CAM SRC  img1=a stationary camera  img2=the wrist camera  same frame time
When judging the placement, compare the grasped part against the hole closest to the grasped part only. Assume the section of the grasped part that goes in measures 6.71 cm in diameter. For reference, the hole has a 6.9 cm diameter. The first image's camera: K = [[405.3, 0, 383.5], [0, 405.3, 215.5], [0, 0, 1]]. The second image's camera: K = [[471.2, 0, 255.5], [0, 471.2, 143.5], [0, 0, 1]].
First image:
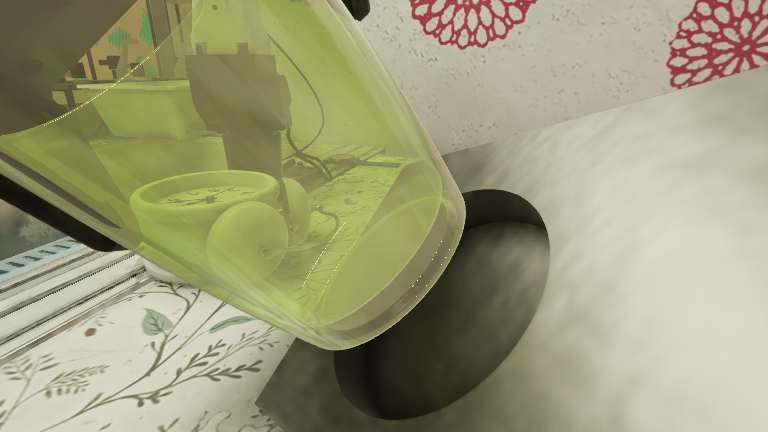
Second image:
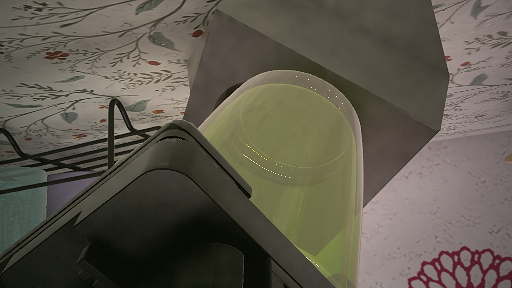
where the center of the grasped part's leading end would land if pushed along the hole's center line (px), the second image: [297, 119]
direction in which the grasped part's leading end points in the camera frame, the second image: [0.31, -0.64, 0.70]
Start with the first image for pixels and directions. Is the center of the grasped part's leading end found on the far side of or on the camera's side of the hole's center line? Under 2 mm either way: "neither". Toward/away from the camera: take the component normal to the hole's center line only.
far side
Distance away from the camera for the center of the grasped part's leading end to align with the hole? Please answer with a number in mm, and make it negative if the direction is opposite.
-18.5
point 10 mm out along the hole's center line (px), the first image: [402, 265]
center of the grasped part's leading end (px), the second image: [294, 124]
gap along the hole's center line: 3.8 mm
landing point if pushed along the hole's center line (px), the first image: [393, 269]
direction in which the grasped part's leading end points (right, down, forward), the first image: [0.67, 0.66, 0.35]
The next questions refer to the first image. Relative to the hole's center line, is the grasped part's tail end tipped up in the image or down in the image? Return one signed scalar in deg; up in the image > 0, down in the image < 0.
+1
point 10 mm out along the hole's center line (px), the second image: [268, 151]
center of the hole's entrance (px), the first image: [425, 286]
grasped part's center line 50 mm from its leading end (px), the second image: [262, 203]
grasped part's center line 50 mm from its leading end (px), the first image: [258, 144]
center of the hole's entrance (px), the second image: [275, 137]
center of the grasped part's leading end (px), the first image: [385, 262]
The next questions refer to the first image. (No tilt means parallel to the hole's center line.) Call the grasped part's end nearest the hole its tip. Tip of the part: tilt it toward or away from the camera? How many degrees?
Away, 4°
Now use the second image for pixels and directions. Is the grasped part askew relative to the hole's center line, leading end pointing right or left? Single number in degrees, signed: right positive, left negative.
-3
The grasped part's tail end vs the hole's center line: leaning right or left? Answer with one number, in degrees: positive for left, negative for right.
-3
